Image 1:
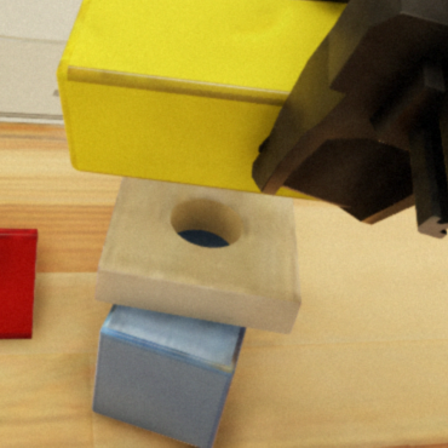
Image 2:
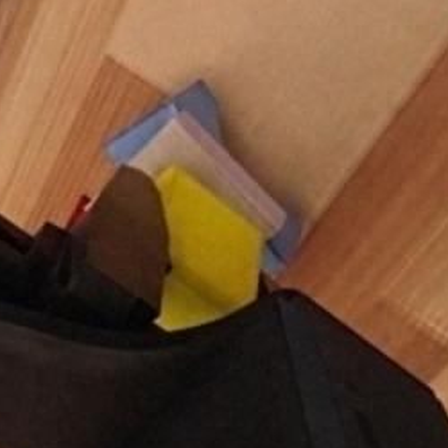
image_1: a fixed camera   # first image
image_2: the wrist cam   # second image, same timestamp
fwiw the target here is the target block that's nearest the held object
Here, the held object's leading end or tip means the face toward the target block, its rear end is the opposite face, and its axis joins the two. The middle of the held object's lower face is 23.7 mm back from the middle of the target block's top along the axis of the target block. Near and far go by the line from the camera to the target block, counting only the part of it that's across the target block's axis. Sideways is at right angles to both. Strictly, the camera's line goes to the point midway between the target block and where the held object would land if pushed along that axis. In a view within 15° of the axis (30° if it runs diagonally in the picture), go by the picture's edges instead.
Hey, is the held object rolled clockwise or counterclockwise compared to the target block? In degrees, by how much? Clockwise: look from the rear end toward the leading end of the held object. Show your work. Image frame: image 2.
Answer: Across its leading end, its midline runs from [100, 225] to [185, 287]
Matched to the target block, that would run from [99, 226] to [186, 287]
So it's rolled about 1° clockwise
Answer: 1 deg clockwise

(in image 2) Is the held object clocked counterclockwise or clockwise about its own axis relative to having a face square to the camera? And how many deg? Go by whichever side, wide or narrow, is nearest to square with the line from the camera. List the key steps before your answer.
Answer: Across its leading end, its midline runs from [100, 225] to [185, 287]
Square to the camera, that would run from [91, 240] to [196, 273]
So it's rolled about 26° clockwise
Answer: 26 deg clockwise

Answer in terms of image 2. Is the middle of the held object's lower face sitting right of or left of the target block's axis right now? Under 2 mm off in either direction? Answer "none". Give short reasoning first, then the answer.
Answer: Leading end at [143, 257], target block at [174, 219]
Gap along the axis ≈ 23.7 mm
Pushed straight on, it lands at [175, 219]
Its miss has a component of 1.2 px right
Scale that way ≈ 3.49 px/mm
Offset = 1.2 / 3.49 = 0.3 mm
Answer: none

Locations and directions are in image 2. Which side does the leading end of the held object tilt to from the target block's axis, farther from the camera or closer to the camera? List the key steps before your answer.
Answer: Leading end at [143, 257]
10 mm back along its center line: [134, 285]
If it were straight, that would be at [127, 275]
The difference has a component of 4.1 px farther from the camera
At about 3.27 px/mm, that's 4.1 / 3.27 = 1.3 mm
Its rear end leans asin(1.3 / 10) = 7° that way, so its leading end points closer to the camera
Answer: Closer

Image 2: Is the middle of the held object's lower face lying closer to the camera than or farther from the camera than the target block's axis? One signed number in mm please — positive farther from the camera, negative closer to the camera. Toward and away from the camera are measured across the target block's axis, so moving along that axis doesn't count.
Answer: 0.1

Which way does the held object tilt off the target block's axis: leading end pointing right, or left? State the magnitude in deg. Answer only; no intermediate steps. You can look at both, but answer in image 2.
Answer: 17 deg left

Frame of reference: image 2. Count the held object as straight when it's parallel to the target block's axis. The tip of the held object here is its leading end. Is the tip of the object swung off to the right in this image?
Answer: No.
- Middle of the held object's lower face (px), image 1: [224, 138]
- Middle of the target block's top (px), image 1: [205, 221]
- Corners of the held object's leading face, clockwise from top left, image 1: [101, 76], [362, 107], [365, 210], [70, 173]
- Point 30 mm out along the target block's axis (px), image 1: [229, 113]
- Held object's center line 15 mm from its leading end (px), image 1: [229, 90]
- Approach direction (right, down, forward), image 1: [-0.17, 0.81, 0.55]
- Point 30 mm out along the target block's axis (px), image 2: [132, 267]
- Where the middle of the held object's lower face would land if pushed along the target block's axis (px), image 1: [205, 222]

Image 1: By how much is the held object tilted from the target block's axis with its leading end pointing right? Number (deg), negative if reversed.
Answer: 4

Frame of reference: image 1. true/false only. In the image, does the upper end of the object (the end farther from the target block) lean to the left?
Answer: true
